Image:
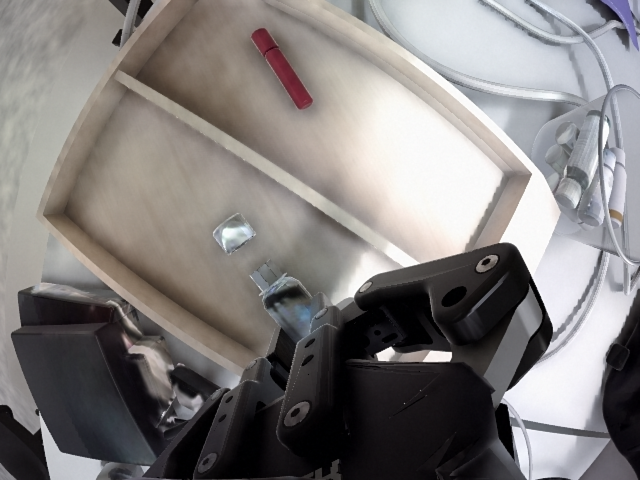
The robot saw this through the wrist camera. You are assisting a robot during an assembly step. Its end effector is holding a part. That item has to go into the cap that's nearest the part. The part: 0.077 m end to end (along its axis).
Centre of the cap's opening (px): x=242, y=244
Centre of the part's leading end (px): x=259, y=267
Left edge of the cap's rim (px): x=230, y=253
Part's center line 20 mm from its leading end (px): x=285, y=299
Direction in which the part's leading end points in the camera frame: [-0.62, -0.78, -0.06]
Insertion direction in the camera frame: [-0.61, -0.79, -0.08]
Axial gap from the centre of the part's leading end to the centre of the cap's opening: 14.2 mm
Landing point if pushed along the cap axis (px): x=241, y=244
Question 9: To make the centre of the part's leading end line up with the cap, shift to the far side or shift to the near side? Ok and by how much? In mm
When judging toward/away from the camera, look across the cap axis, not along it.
Hard to tell from this view: somewhere between 4.0 mm to the near side and 27.0 mm to the far side. I'd look again from closer, or from another side.
